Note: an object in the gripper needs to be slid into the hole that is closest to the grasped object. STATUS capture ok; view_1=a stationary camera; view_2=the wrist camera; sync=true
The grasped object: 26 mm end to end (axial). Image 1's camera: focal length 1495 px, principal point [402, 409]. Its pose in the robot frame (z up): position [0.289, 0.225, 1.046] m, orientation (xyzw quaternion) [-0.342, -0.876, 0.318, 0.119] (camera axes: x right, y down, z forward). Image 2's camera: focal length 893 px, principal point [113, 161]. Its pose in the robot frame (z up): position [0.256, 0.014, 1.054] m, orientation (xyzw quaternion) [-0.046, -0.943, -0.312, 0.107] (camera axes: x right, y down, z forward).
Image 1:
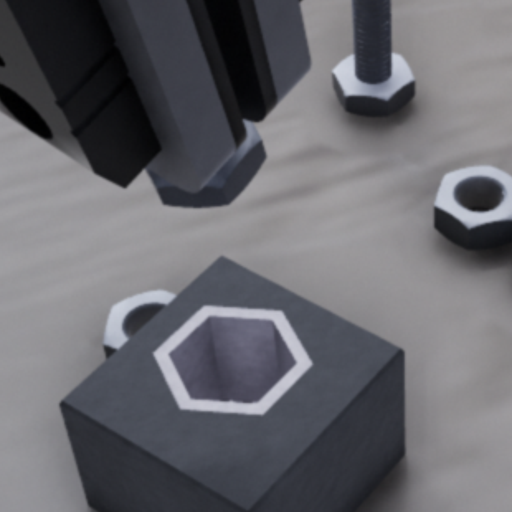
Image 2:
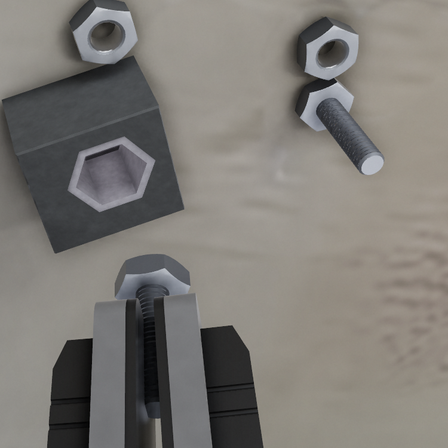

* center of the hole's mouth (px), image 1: [232, 358]
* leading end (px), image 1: [203, 160]
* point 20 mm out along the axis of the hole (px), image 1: [214, 235]
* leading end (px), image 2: [151, 275]
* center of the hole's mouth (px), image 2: [111, 175]
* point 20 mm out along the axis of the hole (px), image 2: [136, 239]
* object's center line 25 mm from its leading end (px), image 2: [156, 401]
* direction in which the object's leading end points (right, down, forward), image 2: [0.00, -0.70, 0.72]
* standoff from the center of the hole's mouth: 30.2 mm
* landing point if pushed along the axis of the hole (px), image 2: [112, 173]
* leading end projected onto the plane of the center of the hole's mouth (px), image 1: [232, 356]

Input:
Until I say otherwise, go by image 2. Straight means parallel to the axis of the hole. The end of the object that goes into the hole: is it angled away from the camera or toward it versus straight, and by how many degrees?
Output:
Toward the camera, 4°

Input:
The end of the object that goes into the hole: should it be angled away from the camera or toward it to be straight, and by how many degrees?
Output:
Away from the camera, 4°

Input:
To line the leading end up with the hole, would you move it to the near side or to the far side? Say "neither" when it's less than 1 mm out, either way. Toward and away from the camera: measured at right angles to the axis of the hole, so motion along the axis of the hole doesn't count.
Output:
neither

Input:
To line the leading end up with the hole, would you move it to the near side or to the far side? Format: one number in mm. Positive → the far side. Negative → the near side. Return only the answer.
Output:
0.3

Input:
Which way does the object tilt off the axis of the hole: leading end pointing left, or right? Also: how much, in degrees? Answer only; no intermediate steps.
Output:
right, 15 degrees

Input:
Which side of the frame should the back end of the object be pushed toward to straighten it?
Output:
Right

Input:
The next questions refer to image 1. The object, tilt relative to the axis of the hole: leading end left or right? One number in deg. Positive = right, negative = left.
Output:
7

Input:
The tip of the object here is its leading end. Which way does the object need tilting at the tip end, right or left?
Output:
Left
